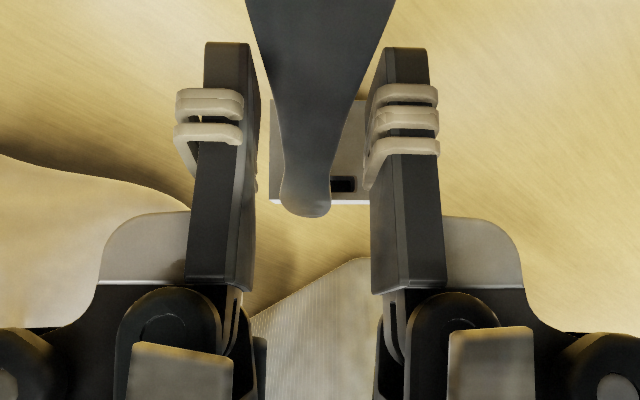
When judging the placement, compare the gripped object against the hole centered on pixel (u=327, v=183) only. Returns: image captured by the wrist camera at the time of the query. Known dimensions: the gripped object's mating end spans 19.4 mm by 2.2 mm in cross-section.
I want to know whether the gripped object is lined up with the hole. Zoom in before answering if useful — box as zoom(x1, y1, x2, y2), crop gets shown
zoom(190, 130, 360, 300)
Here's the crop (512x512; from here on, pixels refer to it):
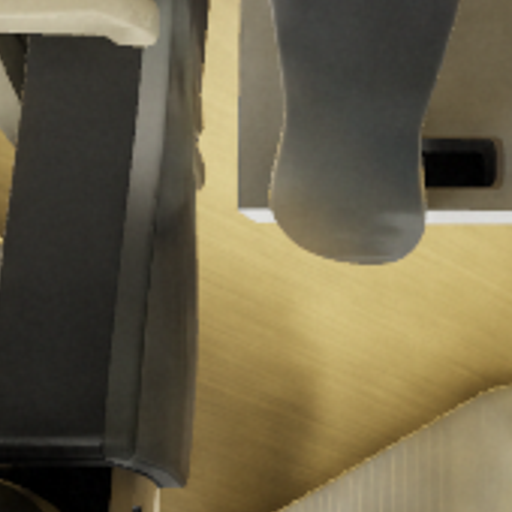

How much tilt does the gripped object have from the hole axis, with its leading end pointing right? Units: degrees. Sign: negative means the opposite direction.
-1

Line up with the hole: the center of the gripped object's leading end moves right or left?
Right

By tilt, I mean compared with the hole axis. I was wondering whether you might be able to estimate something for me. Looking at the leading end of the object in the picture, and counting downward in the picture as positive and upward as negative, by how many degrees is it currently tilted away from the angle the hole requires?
+11°

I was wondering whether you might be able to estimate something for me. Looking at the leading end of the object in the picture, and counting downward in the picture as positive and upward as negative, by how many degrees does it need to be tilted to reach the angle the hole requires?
-11°

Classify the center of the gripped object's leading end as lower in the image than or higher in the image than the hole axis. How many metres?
Lower, 0.014 m

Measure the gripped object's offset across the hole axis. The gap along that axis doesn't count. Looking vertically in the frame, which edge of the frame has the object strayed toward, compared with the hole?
The bottom edge

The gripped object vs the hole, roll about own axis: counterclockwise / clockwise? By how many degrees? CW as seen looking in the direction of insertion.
Clockwise, 9°

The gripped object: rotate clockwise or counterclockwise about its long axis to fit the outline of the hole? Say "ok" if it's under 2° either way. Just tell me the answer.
Counterclockwise
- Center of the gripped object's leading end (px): (347, 256)
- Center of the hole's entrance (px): (414, 162)
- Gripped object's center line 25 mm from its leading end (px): (349, 214)
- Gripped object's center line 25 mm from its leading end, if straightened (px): (344, 252)
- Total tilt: 11°
